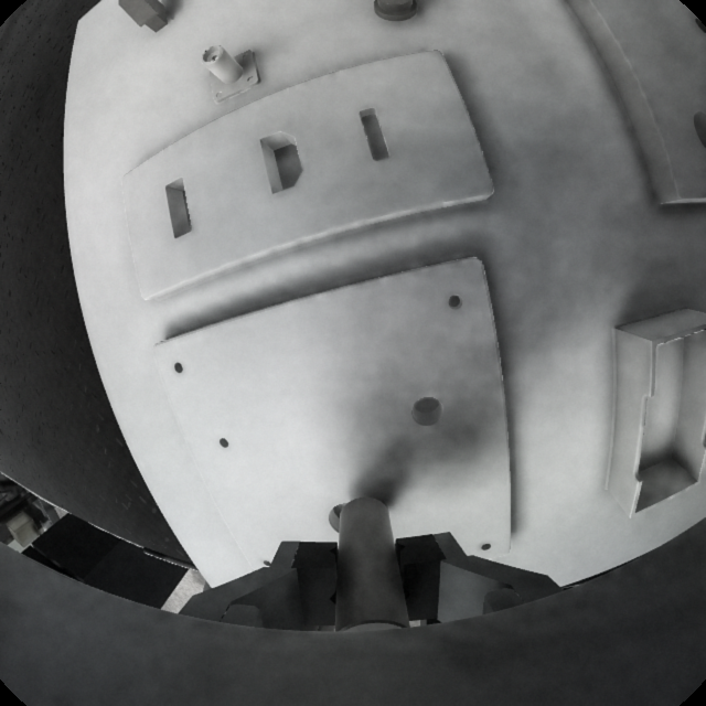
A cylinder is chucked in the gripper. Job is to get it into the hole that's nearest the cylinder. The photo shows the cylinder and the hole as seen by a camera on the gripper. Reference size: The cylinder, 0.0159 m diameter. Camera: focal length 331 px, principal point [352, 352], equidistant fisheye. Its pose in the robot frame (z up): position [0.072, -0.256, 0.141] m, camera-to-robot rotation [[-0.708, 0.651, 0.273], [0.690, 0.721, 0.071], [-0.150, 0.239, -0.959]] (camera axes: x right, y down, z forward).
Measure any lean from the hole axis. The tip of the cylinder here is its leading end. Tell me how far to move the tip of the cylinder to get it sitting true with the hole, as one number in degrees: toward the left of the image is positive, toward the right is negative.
-8.1°

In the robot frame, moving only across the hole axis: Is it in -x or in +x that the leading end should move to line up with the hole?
+x

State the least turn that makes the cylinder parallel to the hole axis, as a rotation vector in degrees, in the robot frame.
[1, 11, 0]

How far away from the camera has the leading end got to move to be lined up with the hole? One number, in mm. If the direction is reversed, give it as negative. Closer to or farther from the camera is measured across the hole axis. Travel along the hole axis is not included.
8.6

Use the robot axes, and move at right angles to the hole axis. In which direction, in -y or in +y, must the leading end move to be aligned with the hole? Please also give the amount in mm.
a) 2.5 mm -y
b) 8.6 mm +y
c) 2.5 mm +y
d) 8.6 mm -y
c

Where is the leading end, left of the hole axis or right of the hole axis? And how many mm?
Right, 3.5 mm

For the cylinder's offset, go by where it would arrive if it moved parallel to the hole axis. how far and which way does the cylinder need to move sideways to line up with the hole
3.5 mm left

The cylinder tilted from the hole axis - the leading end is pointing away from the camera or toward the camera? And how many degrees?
Away, 8.1°

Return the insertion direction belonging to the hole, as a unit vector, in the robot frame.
[0.00, 0.00, -1.00]

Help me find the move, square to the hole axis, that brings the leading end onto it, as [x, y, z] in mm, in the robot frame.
[9.0, 2.5, 0.0]

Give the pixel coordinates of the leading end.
[364, 516]

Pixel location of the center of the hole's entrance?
[352, 521]

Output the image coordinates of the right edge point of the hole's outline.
[376, 525]

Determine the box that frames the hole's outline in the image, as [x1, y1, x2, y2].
[329, 503, 377, 537]

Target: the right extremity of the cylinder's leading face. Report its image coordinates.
[388, 518]

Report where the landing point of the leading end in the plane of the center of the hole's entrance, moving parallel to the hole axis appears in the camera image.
[366, 505]

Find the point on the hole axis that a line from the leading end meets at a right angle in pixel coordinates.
[350, 531]
